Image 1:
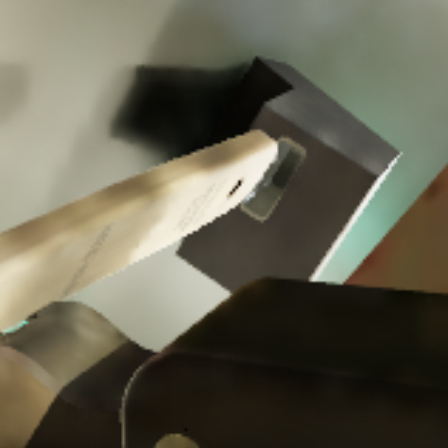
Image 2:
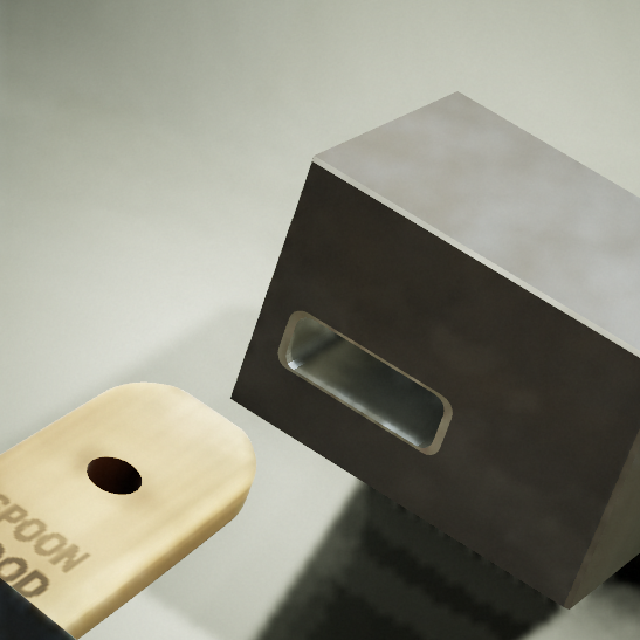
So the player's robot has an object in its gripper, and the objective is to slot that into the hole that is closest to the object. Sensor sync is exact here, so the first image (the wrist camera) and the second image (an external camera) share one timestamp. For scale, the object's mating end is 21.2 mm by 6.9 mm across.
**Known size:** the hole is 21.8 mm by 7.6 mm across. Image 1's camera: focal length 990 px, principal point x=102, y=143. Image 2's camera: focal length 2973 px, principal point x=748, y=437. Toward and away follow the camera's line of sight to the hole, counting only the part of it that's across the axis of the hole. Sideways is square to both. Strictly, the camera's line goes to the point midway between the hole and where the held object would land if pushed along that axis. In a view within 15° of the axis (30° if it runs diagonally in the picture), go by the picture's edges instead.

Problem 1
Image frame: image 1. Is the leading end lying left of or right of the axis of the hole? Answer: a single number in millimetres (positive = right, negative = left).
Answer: 0.6
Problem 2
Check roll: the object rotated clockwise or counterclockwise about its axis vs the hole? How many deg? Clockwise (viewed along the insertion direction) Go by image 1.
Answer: 3.3° clockwise
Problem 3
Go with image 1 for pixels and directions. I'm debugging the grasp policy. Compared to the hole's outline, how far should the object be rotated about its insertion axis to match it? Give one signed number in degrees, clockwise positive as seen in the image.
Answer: -3.3°
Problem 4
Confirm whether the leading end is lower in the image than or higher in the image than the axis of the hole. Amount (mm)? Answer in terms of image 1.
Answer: 8.5 mm higher
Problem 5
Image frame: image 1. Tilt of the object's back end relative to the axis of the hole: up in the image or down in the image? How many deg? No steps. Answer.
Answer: 0.6° up
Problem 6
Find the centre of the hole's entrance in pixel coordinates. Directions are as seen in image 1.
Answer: x=272, y=179
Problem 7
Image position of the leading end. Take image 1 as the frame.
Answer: x=254, y=163
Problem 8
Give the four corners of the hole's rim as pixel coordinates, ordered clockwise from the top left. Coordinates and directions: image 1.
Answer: x=281, y=138, x=305, y=153, x=264, y=220, x=240, y=204
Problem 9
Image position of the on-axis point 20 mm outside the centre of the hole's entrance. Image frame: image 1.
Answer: x=251, y=196
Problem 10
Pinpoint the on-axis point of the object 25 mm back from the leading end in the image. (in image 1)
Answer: x=216, y=182
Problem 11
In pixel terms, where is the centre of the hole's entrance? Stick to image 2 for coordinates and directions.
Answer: x=364, y=382
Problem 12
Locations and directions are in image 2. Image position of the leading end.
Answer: x=210, y=427
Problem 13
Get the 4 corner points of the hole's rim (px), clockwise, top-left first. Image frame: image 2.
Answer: x=300, y=311, x=448, y=402, x=428, y=453, x=282, y=363
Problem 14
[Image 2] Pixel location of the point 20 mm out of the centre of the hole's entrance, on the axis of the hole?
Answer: x=274, y=435
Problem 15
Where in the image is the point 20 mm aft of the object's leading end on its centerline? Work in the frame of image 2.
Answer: x=108, y=496
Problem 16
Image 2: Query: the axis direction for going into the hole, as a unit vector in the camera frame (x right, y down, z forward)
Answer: [0.41, -0.32, 0.85]
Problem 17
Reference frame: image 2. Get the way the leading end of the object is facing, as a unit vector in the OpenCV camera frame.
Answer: [0.41, -0.38, 0.83]
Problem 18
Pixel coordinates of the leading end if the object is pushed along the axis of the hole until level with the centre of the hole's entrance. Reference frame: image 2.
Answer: x=304, y=374
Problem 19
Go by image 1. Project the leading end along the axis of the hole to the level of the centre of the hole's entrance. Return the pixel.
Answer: x=276, y=148
